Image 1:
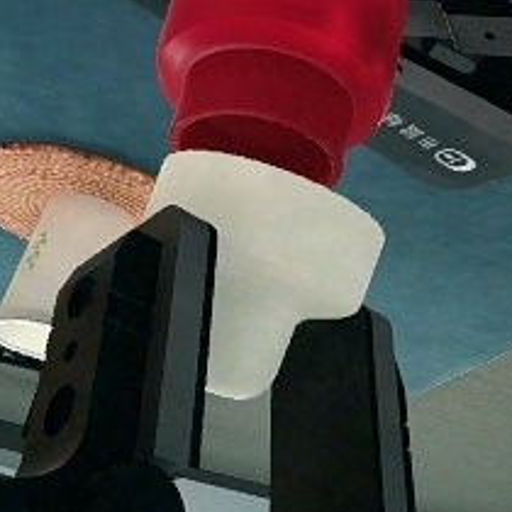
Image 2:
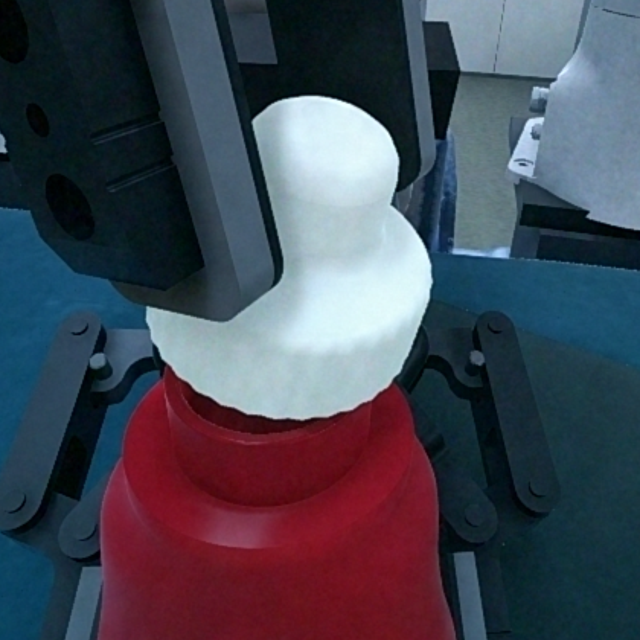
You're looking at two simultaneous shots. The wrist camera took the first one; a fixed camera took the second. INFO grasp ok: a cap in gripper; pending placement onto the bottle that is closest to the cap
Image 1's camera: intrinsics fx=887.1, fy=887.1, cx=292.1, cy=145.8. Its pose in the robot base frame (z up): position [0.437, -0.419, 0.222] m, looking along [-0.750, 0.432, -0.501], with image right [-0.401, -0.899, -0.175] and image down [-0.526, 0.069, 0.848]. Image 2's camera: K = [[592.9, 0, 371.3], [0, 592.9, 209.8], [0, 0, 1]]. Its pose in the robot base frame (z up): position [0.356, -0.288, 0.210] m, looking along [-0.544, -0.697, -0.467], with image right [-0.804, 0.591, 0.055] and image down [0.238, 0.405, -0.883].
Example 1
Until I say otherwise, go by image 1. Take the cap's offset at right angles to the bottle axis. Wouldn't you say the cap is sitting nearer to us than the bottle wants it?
No

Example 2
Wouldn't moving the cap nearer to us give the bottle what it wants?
Yes

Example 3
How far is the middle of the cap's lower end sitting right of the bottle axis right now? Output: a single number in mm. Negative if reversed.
+5

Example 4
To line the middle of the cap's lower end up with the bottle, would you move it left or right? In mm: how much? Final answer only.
left, 5 mm

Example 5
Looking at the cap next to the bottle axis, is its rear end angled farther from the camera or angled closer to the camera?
farther

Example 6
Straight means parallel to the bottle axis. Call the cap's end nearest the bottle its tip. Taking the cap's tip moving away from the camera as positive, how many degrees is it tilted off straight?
-11°

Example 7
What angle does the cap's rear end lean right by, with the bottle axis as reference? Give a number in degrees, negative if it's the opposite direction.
-8

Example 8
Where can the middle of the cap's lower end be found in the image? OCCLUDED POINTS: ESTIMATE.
[274, 201]

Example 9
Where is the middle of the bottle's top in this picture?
[255, 159]

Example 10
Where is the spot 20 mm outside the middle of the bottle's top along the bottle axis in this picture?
[230, 268]

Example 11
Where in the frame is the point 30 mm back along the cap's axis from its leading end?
[209, 376]

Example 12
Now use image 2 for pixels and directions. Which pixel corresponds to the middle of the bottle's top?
[271, 360]

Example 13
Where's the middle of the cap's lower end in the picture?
[284, 306]

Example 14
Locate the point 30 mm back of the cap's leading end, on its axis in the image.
[328, 131]

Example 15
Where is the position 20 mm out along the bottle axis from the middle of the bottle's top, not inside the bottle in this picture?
[268, 243]

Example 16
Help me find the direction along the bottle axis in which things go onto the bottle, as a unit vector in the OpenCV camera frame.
[-0.05, 0.88, 0.47]

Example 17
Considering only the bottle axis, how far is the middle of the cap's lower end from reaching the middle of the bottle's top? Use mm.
6 mm

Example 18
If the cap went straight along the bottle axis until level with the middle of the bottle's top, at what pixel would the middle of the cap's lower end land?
[285, 339]

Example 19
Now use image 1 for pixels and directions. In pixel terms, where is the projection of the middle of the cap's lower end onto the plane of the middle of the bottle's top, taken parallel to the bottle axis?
[280, 169]
